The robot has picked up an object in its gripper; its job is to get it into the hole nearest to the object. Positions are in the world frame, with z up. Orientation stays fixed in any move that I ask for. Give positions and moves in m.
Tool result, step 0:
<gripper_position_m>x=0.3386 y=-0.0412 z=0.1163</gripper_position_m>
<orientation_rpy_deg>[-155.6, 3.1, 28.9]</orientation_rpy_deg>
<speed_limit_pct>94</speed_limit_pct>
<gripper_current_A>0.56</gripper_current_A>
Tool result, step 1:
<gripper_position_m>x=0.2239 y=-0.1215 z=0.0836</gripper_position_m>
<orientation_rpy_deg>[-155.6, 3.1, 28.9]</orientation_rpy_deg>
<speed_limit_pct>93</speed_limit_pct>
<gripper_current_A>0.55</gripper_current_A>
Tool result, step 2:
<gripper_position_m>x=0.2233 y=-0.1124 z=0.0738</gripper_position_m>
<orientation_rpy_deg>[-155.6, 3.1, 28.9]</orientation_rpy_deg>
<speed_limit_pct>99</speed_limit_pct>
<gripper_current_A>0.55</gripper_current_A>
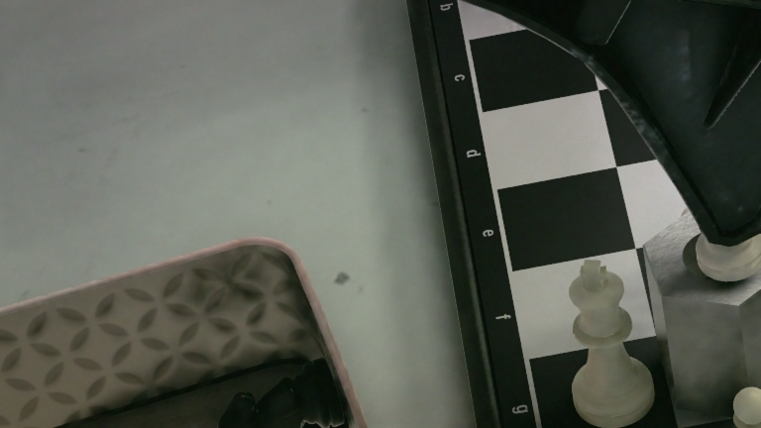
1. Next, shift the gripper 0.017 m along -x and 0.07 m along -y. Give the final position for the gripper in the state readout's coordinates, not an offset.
x=0.2063 y=-0.1824 z=0.0738
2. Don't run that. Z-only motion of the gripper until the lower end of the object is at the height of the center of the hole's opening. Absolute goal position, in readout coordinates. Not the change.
x=0.2233 y=-0.1124 z=0.0711
